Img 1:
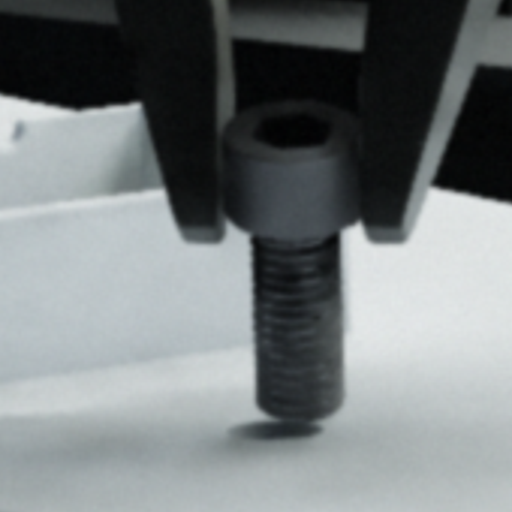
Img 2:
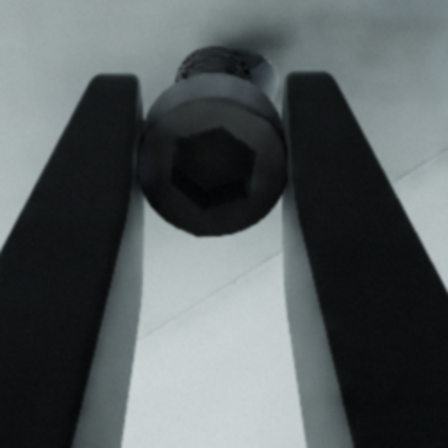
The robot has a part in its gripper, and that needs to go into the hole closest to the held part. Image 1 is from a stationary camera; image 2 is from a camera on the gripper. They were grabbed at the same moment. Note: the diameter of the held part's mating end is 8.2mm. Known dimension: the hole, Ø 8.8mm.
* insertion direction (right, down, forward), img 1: [0.02, 0.98, 0.20]
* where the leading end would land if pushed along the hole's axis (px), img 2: (213,67)
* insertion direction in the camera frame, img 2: [-0.01, -0.54, 0.84]

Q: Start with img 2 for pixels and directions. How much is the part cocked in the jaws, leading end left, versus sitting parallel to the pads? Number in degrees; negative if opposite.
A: 0
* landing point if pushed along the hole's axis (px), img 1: (301,434)

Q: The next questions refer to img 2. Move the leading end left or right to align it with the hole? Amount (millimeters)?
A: right, 2.6 mm

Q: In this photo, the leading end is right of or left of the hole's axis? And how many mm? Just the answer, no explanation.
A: left, 2.6 mm
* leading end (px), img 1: (300,402)

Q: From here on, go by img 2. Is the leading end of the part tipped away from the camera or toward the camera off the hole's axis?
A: away

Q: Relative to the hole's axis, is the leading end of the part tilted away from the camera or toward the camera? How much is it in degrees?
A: away, 18 deg

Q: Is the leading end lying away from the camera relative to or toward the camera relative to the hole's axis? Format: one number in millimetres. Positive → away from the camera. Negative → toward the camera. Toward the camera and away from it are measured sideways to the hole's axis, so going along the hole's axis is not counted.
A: -2.5

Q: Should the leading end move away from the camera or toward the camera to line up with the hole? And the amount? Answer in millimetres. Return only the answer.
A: away, 2.5 mm
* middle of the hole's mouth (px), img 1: (273,429)
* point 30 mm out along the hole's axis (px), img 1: (267,107)
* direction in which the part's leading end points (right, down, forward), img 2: [0.00, -0.26, 0.97]
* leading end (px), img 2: (213,81)
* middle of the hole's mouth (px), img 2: (237,84)
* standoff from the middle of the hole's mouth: 2.9 mm

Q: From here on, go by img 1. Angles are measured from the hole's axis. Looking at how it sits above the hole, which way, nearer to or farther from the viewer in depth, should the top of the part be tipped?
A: Away from the viewer

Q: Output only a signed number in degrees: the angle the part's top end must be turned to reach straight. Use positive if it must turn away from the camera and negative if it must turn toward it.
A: 18

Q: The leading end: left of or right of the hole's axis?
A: right

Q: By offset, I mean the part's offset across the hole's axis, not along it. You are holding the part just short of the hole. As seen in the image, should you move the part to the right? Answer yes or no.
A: No

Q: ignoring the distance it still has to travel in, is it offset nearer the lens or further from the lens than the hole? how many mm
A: nearer the lens, 2.6 mm

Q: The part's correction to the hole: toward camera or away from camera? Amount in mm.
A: Away from camera, 2.6 mm.
